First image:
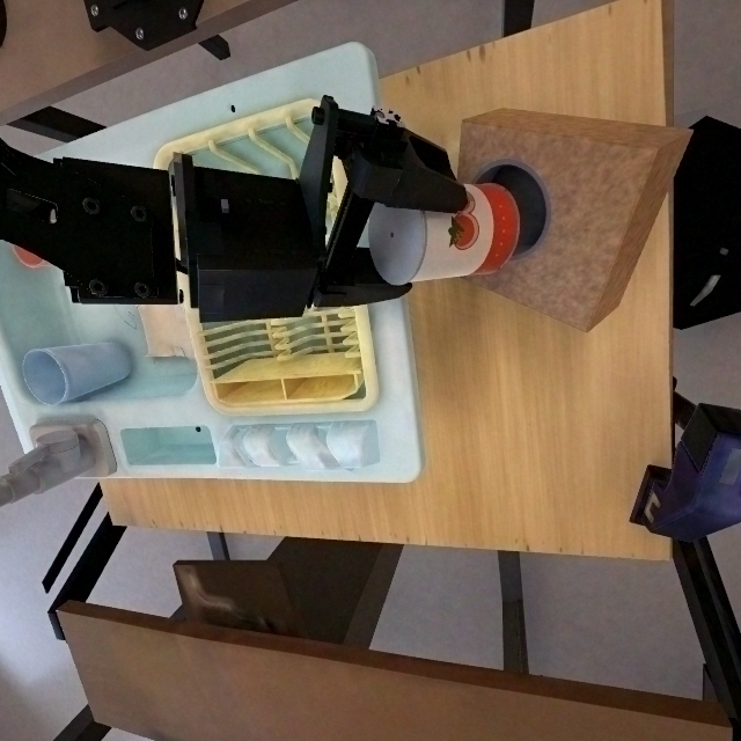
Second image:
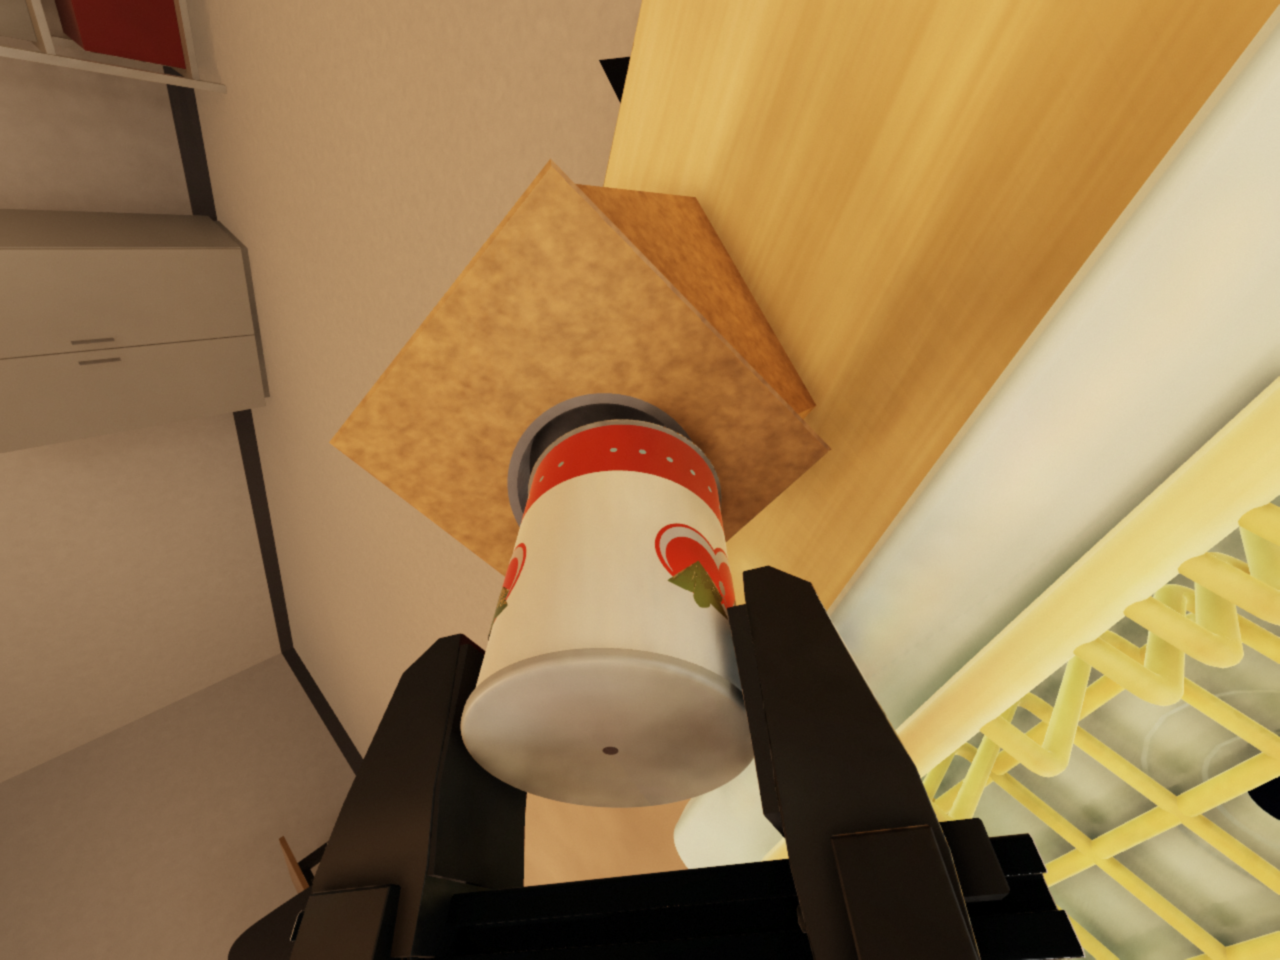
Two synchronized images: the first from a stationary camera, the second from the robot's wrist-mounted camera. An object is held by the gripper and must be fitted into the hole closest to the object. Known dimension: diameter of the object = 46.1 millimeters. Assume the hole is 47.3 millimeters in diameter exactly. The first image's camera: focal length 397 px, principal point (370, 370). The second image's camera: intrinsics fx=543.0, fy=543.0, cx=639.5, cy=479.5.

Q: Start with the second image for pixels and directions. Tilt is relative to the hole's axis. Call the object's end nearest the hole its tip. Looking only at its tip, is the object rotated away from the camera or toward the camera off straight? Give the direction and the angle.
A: Toward the camera, 17°

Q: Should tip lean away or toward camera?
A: away

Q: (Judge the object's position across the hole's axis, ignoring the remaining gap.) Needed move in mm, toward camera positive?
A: -3.5 mm
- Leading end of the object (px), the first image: (484, 230)
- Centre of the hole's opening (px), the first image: (504, 212)
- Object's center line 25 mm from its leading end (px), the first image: (448, 232)
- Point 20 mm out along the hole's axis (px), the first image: (481, 224)
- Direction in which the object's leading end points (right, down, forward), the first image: [0.86, -0.20, 0.47]
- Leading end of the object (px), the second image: (624, 501)
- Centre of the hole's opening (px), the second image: (606, 490)
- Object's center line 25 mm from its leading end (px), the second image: (620, 580)
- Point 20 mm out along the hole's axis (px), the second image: (601, 523)
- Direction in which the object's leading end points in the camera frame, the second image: [0.02, -0.62, 0.79]
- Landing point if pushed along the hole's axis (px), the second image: (626, 480)
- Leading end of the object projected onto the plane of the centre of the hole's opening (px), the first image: (500, 222)
